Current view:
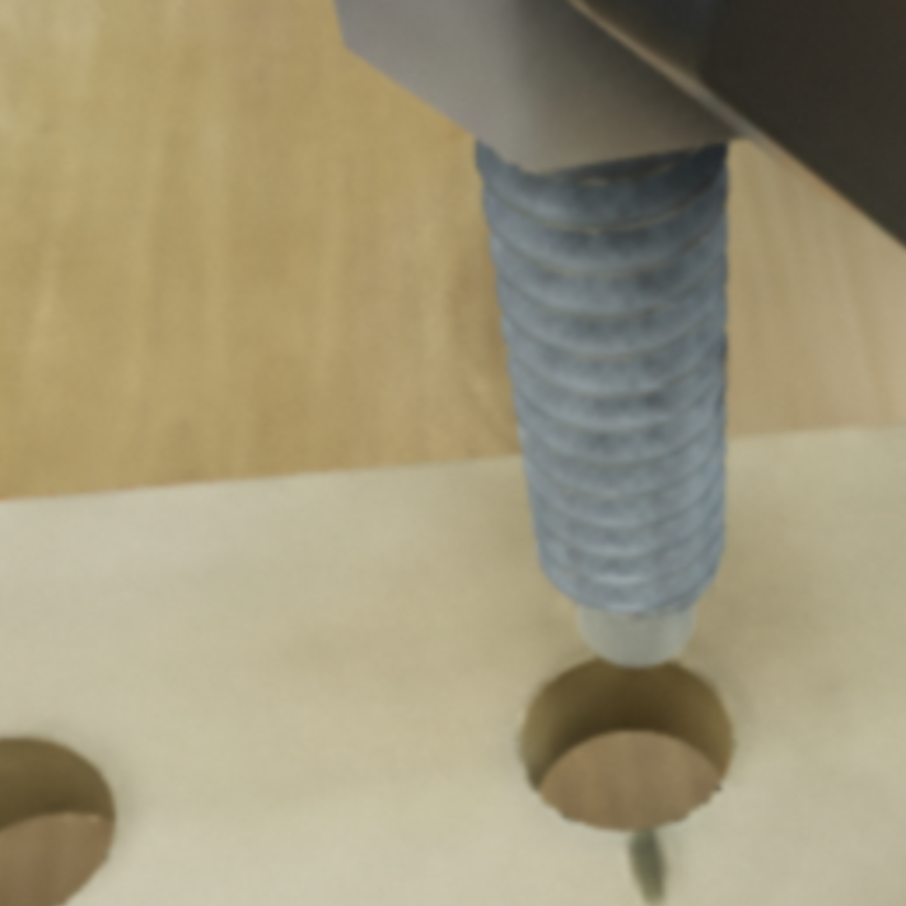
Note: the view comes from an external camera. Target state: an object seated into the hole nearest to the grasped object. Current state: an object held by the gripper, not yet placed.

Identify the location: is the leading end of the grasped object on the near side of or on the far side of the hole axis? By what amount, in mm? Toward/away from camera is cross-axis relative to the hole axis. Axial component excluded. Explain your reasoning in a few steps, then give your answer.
Lower end at [637, 624], hole at [627, 737]
Gap along the axis ≈ 10.2 mm
Pushed straight in, it lands at [642, 713]
Its miss has a component of 23.4 px to the far side
Scale that way ≈ 12.19 px/mm
Offset = 23.4 / 12.19 = 1.9 mm
Answer: 1.9 mm to the far side
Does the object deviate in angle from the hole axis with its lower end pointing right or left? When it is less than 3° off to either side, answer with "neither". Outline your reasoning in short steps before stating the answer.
Lower end at [637, 624]
30 mm back along its center line: [609, 239]
If it were straight, that would be at [615, 234]
The difference has a component of 5.8 px left
At about 21.75 px/mm, that's 5.8 / 21.75 = 0.3 mm
Its rear end leans asin(0.3 / 30) = 1° that way, so its lower end points right
Answer: neither
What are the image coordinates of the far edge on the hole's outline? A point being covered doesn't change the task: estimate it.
[622, 651]
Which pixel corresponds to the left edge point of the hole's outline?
[519, 743]
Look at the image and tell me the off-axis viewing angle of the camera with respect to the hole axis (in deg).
33
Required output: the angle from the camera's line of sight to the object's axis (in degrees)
36
